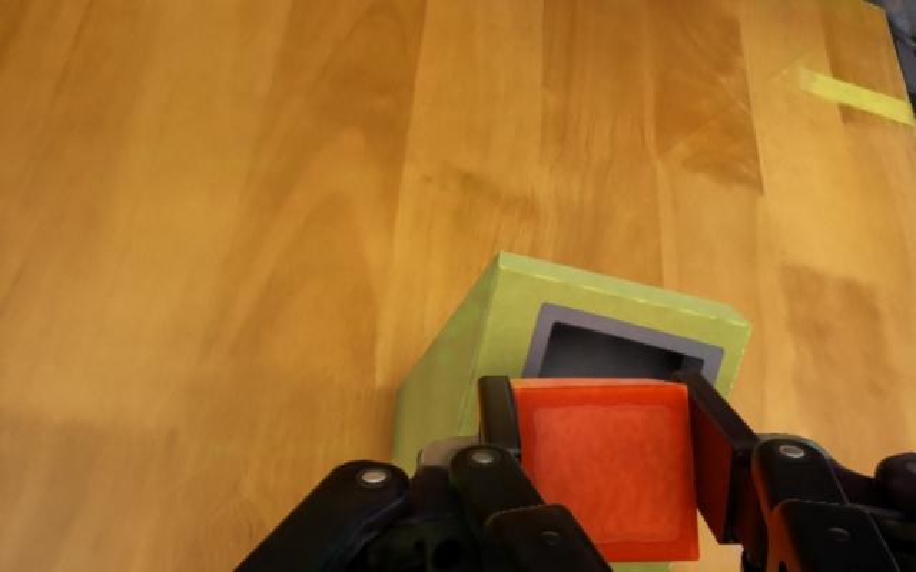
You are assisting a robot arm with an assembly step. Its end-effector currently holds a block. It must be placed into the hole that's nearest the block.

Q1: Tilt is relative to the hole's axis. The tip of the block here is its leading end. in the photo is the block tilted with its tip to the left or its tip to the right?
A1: left

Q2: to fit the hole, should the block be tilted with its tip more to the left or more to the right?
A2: right

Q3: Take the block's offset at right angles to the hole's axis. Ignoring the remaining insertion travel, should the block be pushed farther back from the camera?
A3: No.

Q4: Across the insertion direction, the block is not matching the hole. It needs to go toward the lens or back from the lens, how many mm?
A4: Toward the lens, 2 mm.

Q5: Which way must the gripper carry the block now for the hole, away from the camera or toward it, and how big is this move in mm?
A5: Toward the camera, 2 mm.

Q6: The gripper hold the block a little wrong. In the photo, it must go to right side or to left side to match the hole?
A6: Right side

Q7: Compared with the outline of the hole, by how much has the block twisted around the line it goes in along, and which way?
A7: Anticlockwise, 15°.

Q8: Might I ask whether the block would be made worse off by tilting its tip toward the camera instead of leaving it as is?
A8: No
